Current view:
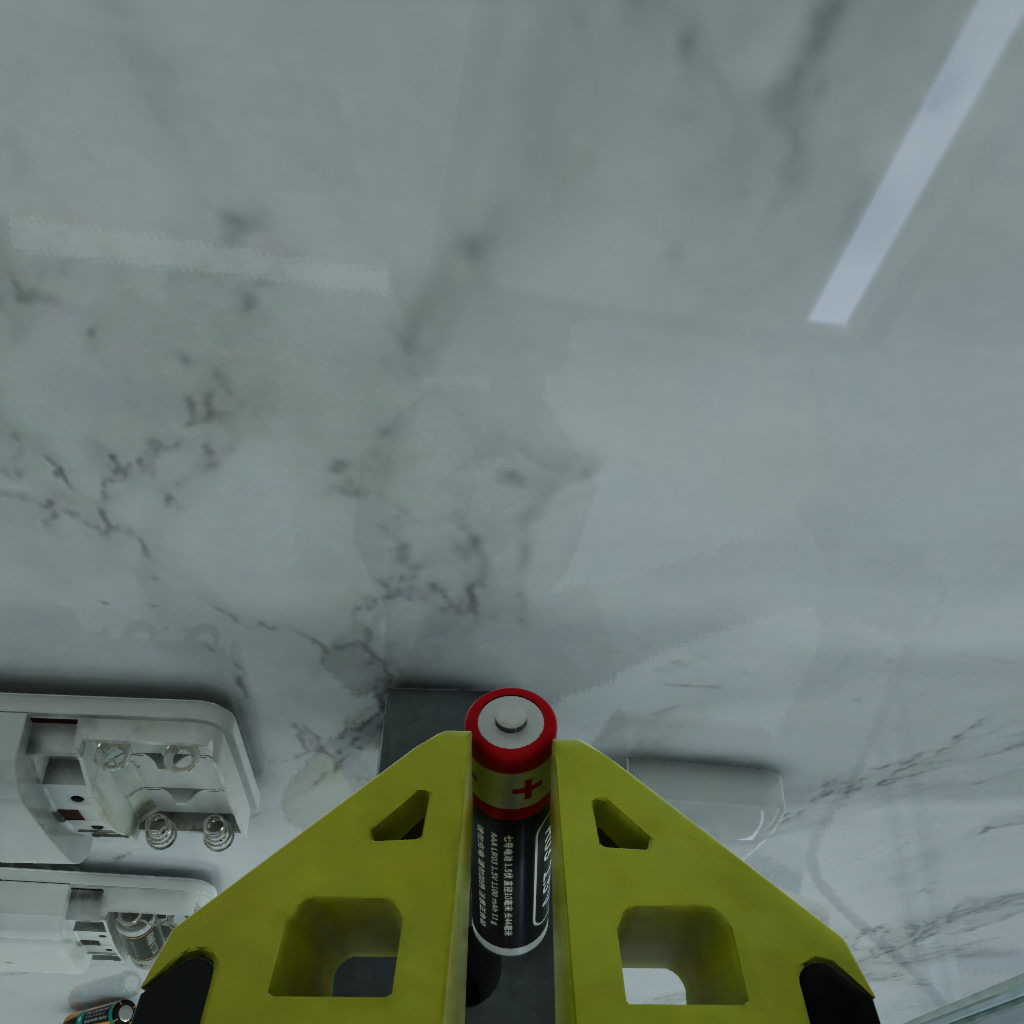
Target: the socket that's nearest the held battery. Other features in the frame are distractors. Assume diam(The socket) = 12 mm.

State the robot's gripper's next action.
Tilt the held battery's back end 8° right and 15° down in the image, pivoting on its leading end. Shift the held battery 3 mm left. Then push it straight in.
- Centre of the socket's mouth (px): x=463, y=965
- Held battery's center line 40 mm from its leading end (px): x=510, y=741
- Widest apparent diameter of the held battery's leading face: 76 px
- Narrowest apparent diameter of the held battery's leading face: 70 px
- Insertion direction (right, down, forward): [-0.15, 0.54, 0.83]
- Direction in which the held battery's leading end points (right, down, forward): [0.00, 0.75, 0.66]
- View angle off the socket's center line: 13°

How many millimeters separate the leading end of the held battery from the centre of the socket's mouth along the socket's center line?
Can't tell exactly from nearly end-on: probably 20 to 40 mm. A side view would settle it.
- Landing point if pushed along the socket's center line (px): x=483, y=967
